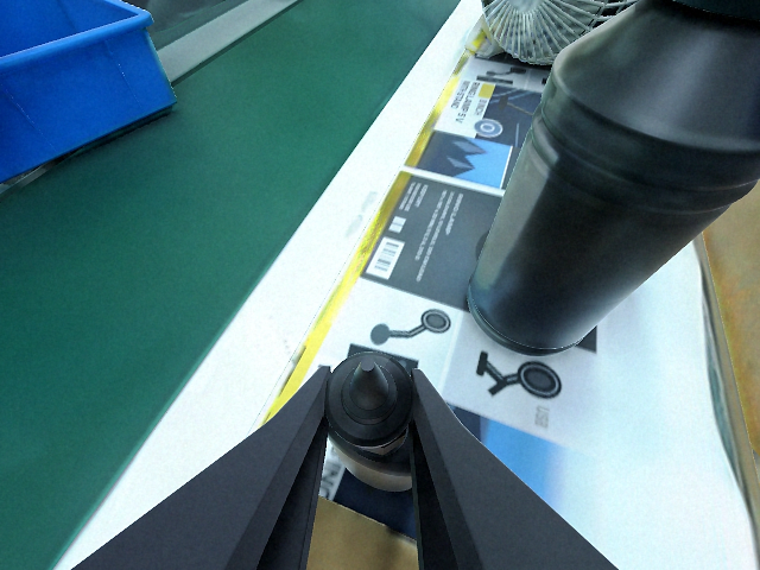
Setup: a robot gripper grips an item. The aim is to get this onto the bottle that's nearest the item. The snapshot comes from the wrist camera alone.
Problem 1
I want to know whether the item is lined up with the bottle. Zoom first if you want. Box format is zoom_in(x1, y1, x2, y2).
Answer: zoom_in(270, 280, 480, 490)
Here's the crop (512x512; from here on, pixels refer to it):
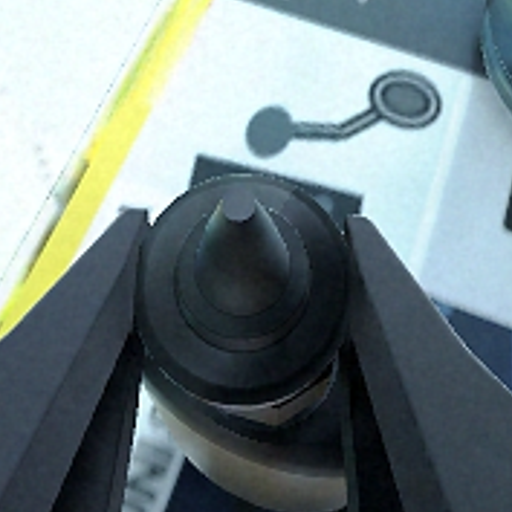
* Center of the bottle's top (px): [266, 325]
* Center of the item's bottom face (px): [244, 300]
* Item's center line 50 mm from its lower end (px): [238, 211]
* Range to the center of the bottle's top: 12.0 cm
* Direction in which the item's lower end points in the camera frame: [-0.02, 0.45, 0.89]
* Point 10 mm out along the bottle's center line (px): [267, 304]
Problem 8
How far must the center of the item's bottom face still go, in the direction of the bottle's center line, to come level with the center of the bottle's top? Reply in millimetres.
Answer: Unclear when looking along the axis: about 3 to 16 mm. A look from the side would settle it.
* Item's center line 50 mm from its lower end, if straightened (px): [236, 126]
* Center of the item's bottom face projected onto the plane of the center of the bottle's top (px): [245, 310]
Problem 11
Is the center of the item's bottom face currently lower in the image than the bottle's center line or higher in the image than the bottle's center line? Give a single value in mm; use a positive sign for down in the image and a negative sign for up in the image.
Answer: -2
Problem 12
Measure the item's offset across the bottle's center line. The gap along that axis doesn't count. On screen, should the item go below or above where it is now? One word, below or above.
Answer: below
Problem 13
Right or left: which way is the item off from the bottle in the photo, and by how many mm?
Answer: Left, 3 mm
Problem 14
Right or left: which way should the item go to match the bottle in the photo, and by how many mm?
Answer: Right, 3 mm
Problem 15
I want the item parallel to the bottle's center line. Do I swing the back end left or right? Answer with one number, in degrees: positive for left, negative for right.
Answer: 0
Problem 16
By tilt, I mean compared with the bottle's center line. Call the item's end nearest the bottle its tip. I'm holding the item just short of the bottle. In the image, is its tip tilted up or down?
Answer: Up
